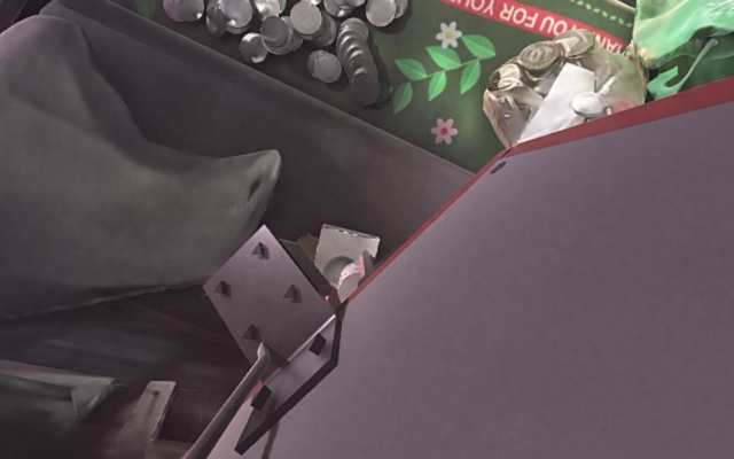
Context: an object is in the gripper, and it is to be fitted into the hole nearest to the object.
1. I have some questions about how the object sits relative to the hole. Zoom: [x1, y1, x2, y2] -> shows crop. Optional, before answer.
[270, 230, 410, 370]
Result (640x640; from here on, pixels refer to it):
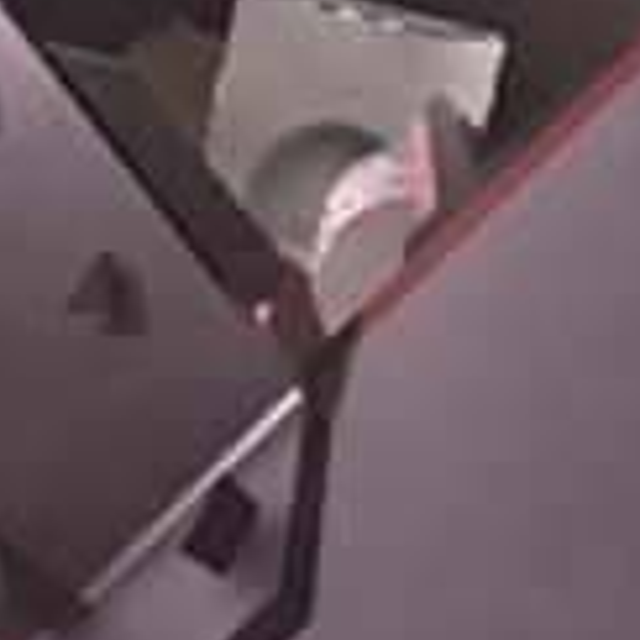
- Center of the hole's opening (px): (326, 199)
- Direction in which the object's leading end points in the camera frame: [-0.04, -0.14, 0.99]
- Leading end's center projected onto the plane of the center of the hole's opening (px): (407, 182)
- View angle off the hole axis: 18°
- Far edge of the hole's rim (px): (315, 278)
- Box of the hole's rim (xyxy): [244, 122, 408, 277]
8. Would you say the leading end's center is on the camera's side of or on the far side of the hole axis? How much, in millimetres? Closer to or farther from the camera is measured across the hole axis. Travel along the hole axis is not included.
Camera's side, 5.0 mm
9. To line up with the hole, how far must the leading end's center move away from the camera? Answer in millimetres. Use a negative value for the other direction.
5.0
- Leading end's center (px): (406, 231)
